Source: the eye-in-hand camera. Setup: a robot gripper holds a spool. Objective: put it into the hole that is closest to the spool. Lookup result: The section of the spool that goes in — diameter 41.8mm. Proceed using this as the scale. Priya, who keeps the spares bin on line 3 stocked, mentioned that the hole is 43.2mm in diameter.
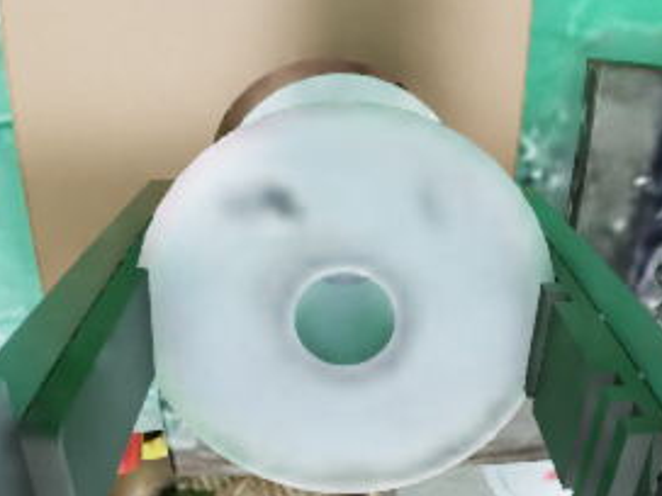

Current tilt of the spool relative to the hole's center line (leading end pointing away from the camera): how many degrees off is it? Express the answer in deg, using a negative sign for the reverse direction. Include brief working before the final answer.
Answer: Leading end at [342, 197]
50 mm back along its center line: [349, 293]
If it were straight, that would be at [358, 375]
The difference has a component of 77.2 px closer to the camera
At about 8.0 px/mm, that's 77.2 / 8.0 = 9.6 mm
Its rear end leans asin(9.6 / 50) = 11° that way, so its leading end points farther from the camera
Answer: 11

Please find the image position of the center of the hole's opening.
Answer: [326, 173]

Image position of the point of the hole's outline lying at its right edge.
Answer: [442, 165]

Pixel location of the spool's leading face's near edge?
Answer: [332, 73]

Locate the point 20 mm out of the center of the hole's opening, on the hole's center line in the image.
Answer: [328, 216]

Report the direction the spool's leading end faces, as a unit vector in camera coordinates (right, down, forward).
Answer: [0.04, -0.34, 0.94]

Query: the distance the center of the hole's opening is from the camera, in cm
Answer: 13.2 cm

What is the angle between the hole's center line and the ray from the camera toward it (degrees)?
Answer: 20°

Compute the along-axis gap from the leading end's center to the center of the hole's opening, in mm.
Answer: 12.4 mm

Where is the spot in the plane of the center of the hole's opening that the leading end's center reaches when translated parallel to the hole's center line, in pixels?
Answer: [339, 172]

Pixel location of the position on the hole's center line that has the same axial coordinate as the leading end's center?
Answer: [327, 198]
